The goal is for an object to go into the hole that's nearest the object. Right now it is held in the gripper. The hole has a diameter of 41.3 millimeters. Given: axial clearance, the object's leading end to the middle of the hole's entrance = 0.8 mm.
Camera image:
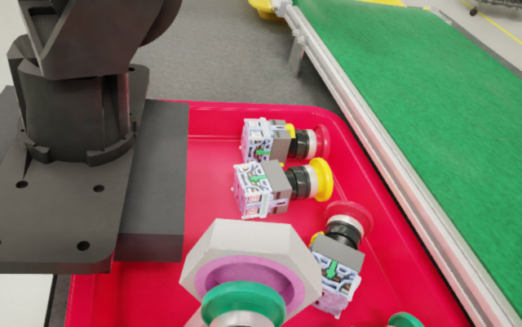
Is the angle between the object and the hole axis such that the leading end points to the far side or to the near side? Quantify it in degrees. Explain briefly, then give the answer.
If it were straight, the object would be seen about 59° from end-on
It's seen about 57° from end-on
Its rear end leans 59 - 57 = 2° to the near side, so its leading end points to the far side
=> far side, 2°
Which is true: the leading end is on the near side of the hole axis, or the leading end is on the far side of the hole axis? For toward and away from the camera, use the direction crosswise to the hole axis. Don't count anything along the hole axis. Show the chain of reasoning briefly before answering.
Leading end at (244, 300), hole at (249, 290)
Gap along the axis ≈ 0.8 mm
Pushed straight in, it lands at (244, 298)
Its miss has a component of 9.5 px to the far side
Scale that way ≈ 1.19 px/mm
Offset = 9.5 / 1.19 = 8.0 mm
=> far side
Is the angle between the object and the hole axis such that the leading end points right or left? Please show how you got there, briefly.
Leading end at (244, 300)
10 mm back along its center line: (242, 320)
If it were straight, that would be at (241, 320)
The difference has a component of 1.7 px right
At about 2.22 px/mm, that's 1.7 / 2.22 = 0.8 mm
Its rear end leans asin(0.8 / 10) = 5° that way, so its leading end points left
=> left
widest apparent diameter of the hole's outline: 90 px
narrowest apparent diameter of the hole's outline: 51 px
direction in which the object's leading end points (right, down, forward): [0.02, -0.62, 0.79]
